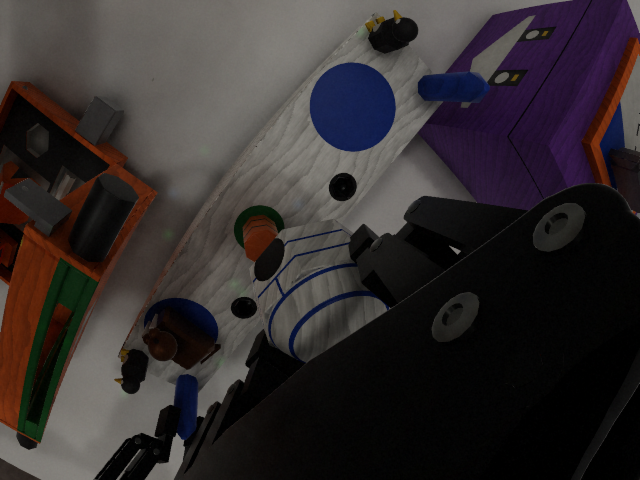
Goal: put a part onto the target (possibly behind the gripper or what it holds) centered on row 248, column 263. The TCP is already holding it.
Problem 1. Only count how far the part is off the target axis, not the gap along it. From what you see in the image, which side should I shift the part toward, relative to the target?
The left

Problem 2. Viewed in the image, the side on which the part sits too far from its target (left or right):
Right

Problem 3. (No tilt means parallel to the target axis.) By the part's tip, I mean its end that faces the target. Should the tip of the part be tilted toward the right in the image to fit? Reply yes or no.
yes

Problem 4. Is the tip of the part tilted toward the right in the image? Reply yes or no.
no

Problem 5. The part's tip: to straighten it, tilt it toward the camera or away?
Away, by 13°.
